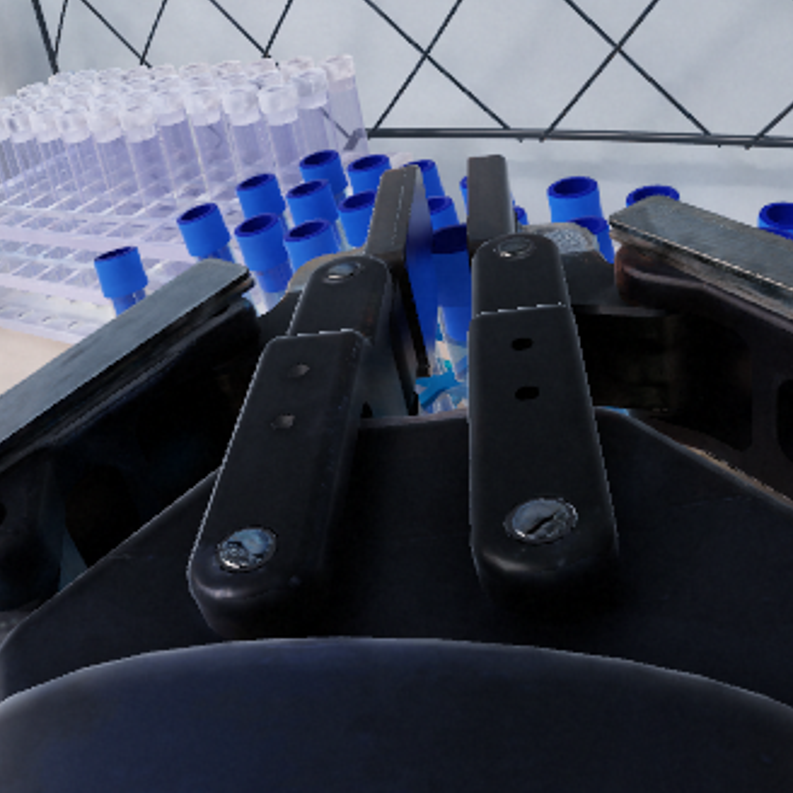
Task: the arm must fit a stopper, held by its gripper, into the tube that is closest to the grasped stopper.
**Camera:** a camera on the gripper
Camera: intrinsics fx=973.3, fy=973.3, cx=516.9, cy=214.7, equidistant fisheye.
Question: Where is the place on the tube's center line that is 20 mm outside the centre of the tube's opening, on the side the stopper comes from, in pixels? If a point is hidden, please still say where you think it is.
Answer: [446, 309]
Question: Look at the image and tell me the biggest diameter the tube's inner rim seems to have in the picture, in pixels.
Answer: 52 px
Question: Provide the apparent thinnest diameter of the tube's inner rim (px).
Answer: 29 px
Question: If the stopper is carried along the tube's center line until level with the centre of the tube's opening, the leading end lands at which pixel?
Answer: [483, 385]
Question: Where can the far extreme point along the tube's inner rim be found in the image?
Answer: [461, 387]
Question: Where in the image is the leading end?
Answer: [473, 329]
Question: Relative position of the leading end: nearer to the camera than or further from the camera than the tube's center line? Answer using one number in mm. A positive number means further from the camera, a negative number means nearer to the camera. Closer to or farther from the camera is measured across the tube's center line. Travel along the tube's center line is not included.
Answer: +4.1
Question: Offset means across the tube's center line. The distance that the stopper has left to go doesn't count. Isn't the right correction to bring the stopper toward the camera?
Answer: Yes
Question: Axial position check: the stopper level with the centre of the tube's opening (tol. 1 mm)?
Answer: no
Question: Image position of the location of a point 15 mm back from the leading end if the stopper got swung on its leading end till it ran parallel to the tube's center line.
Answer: [460, 257]
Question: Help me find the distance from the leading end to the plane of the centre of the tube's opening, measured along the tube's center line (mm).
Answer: 12.6 mm
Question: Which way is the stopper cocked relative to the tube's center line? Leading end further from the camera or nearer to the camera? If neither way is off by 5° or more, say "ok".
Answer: ok
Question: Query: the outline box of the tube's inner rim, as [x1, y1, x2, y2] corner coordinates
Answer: [438, 386, 490, 416]
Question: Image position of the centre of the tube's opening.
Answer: [464, 401]
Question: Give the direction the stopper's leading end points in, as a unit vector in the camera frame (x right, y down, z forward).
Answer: [0.15, 0.92, 0.37]
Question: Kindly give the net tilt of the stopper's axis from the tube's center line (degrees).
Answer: 2°
